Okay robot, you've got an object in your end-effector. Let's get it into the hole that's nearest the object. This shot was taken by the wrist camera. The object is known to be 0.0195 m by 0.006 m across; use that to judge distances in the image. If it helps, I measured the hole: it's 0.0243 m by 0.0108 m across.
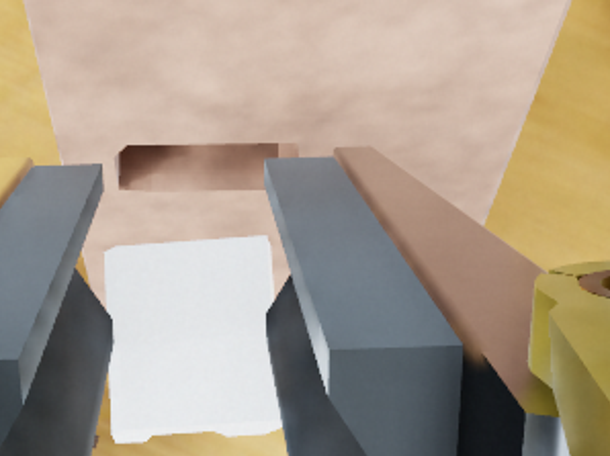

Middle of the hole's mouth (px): (207, 168)
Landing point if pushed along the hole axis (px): (188, 119)
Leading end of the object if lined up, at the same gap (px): (208, 293)
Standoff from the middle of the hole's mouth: 18 mm
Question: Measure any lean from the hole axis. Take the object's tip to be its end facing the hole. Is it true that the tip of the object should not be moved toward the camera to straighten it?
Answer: Yes
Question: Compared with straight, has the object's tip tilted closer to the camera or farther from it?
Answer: Closer to the camera.
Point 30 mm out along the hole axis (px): (208, 378)
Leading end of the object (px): (187, 251)
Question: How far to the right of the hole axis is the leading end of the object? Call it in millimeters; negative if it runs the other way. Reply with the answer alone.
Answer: -2
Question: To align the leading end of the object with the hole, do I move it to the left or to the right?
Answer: Right
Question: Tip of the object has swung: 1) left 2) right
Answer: 1
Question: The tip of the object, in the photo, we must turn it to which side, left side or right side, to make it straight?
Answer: right
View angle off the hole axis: 56 deg
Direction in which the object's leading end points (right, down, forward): [-0.06, -0.98, 0.20]
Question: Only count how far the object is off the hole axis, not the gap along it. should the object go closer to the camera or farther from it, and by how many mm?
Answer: farther from the camera, 11 mm
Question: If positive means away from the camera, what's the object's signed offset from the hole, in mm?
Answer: -11 mm
